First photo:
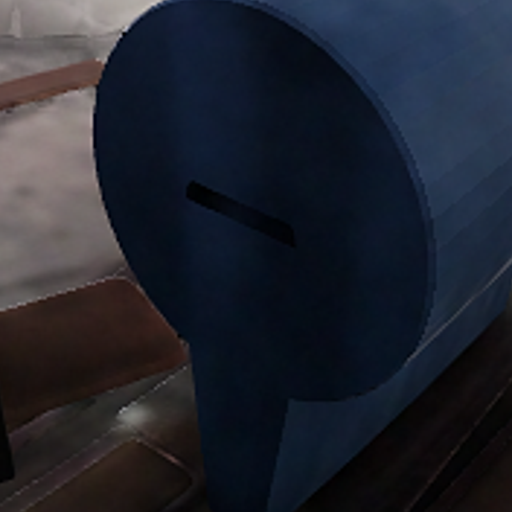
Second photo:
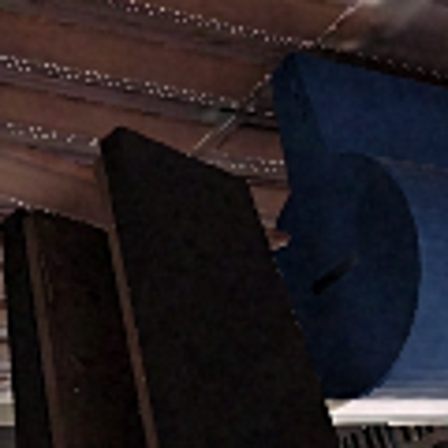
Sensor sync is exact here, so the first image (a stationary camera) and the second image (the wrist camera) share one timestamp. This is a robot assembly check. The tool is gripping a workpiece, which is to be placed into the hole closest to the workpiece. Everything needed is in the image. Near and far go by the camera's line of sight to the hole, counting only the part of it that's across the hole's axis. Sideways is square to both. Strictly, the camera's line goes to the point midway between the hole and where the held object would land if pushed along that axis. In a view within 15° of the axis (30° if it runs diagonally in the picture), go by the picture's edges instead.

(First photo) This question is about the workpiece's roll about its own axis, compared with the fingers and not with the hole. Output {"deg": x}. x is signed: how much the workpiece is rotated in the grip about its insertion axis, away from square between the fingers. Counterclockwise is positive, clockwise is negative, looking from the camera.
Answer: {"deg": -9.2}
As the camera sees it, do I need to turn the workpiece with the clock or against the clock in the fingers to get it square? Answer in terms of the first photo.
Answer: against
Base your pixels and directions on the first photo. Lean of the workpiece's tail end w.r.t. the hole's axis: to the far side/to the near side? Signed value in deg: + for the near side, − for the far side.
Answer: -11.1
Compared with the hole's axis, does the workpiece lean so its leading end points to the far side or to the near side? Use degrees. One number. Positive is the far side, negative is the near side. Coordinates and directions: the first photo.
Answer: -11.1
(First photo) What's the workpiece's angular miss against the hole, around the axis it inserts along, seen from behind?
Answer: 5.5 degrees clockwise
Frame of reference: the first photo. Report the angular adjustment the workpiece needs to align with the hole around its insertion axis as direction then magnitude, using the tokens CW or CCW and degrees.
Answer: CCW 5.5
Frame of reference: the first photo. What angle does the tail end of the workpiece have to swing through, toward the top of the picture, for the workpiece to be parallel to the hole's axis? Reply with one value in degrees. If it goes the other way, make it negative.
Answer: -12.4
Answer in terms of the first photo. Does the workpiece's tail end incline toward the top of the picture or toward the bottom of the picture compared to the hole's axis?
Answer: Up
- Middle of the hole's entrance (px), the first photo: (238, 212)
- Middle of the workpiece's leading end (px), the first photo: (159, 312)
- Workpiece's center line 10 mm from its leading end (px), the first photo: (54, 345)
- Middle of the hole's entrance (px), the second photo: (335, 274)
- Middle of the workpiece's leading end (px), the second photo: (266, 251)
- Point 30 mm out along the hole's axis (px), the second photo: (183, 260)
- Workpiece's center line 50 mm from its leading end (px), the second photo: (27, 178)
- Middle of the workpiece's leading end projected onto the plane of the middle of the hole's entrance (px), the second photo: (323, 257)
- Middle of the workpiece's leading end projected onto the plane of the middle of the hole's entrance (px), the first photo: (251, 254)
